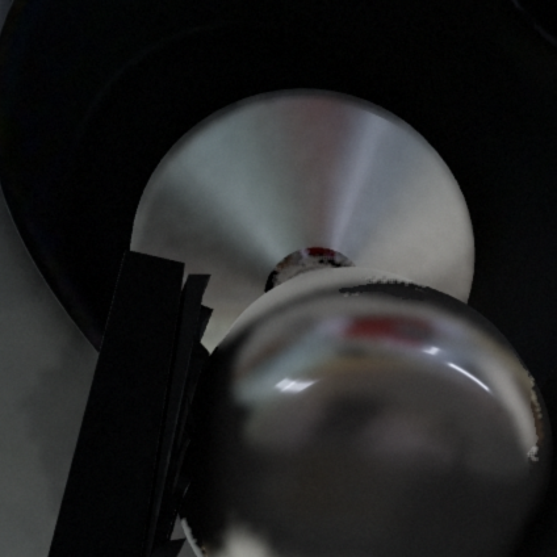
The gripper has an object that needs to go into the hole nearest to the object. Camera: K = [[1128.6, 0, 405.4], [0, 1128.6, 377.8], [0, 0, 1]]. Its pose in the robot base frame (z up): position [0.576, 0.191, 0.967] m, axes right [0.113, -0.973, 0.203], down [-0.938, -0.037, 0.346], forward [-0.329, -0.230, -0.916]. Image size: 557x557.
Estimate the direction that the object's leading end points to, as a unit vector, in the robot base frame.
[0.07, -0.02, -1.00]
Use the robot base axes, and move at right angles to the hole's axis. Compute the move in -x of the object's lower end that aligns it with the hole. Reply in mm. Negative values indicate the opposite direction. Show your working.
Move right ≈ -7.4 mm, along [0.12, -0.99, 0.00]
Move down in the image ≈ -5.3 mm, along [-0.99, -0.12, 0.00]
x: -7.4 × 0.12 + -5.3 × -0.99 = 4.4 mm
Answer: -4.4
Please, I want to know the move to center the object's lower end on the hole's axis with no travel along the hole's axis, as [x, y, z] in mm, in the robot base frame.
[4.4, 8.0, 0.0]
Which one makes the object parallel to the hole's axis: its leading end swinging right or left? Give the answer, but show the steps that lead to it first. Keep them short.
Leading end at (303,258)
50 mm back along its center line: (339,377)
If it were straight, that would be at (349,353)
The difference has a component of 10.5 px left
At about 7.5 px/mm, that's 10.5 / 7.5 = 1.4 mm
Its tail end leans asin(1.4 / 50) = 2° that way, so its leading end points right
Answer: Left
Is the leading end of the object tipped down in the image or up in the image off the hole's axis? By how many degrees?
Up, 4°
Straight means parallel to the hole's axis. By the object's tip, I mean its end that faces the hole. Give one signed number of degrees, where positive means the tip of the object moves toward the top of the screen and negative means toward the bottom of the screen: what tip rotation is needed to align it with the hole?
-4
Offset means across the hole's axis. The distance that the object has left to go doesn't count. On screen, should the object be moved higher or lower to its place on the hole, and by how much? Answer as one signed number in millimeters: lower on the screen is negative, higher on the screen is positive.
+5.3 mm
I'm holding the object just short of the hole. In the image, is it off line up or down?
down
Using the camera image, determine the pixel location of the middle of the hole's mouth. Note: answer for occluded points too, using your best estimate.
(253,214)
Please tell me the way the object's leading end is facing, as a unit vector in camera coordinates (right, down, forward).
[-0.18, -0.41, 0.89]
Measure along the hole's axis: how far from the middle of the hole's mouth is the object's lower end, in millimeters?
Unclear when looking along the axis: about 5 to 27 mm. A look from the side would help.
